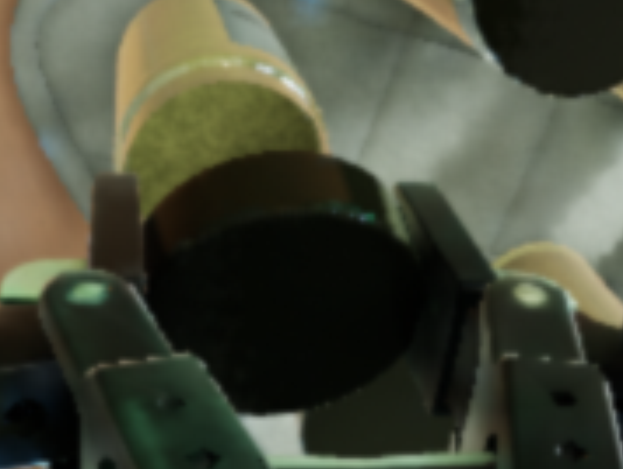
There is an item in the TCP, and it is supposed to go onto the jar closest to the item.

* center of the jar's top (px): (224, 168)
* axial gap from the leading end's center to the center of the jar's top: 42.9 mm
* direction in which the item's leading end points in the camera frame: [-0.04, -0.59, 0.81]
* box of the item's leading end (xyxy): [130, 149, 407, 356]
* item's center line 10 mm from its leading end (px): (280, 307)
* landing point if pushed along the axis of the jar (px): (244, 167)
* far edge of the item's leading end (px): (293, 351)
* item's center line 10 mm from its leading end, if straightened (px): (278, 291)
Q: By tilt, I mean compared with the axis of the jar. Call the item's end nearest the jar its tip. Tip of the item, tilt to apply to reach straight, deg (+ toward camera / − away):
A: -17.8°
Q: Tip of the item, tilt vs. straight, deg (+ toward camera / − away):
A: 17.8°
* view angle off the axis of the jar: 20.8°
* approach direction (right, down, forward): [0.01, -0.32, 0.95]
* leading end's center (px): (270, 262)
